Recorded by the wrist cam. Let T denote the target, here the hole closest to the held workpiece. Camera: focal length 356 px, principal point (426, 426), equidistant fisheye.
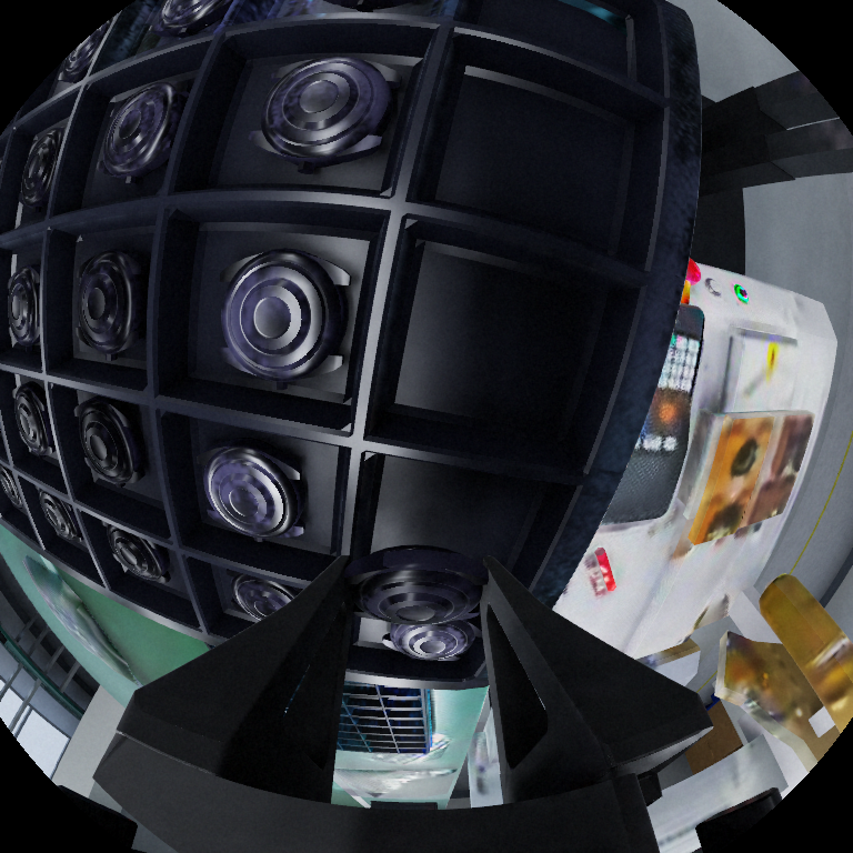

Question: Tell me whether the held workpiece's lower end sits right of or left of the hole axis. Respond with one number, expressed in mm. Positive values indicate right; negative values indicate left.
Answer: -13.1

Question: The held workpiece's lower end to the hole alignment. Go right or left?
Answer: right

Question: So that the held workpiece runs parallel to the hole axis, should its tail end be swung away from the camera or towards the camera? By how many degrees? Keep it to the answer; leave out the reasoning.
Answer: towards, 15°

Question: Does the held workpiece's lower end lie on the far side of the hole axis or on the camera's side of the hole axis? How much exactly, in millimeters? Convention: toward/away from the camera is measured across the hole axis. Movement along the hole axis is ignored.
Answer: far side, 2.9 mm

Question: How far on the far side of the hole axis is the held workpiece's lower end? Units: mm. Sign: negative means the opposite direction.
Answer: 2.9

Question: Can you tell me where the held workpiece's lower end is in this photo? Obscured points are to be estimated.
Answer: (416, 577)

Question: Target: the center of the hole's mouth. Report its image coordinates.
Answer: (456, 549)

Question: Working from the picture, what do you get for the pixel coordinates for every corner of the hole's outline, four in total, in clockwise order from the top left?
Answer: (362, 450), (582, 486), (520, 611), (346, 592)

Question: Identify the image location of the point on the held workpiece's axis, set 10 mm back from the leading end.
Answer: (416, 605)

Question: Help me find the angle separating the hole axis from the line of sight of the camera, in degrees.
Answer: 42°

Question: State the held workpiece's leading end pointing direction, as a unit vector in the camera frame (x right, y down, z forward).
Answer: [-0.01, -0.59, 0.80]

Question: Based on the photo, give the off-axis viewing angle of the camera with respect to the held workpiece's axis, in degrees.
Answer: 61°

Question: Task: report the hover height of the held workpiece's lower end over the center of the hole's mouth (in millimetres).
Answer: 9.4 mm

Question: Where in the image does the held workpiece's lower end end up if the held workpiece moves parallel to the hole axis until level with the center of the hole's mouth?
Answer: (416, 557)

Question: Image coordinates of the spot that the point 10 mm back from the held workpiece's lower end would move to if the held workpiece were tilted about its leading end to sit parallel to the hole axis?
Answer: (416, 601)
